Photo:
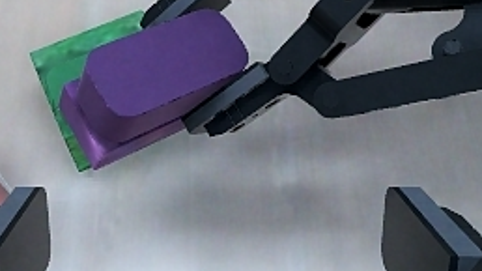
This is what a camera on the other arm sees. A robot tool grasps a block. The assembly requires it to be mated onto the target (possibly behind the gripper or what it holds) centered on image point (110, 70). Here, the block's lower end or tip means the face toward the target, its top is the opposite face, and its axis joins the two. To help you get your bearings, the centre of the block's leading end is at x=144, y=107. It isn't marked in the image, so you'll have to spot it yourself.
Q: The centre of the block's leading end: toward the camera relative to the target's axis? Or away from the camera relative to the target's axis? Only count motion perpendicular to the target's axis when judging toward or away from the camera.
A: toward
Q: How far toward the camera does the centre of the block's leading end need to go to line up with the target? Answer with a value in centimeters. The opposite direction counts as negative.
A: -3.1
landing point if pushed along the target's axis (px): x=147, y=124
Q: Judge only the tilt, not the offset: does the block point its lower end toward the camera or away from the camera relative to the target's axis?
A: away
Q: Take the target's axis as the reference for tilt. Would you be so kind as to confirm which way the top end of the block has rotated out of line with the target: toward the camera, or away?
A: Toward
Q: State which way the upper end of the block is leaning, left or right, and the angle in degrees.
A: Right, 18 degrees
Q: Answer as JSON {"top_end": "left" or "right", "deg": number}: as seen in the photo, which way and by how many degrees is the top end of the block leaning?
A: {"top_end": "right", "deg": 18}
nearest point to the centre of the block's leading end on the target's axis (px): x=106, y=51
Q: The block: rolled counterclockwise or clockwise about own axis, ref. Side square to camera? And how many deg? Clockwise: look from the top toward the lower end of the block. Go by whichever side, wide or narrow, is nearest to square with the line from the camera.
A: clockwise, 34°
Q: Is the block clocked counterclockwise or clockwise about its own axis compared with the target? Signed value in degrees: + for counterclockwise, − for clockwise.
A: 7
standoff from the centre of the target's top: 1.4 cm
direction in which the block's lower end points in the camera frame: [-0.27, 0.42, 0.87]
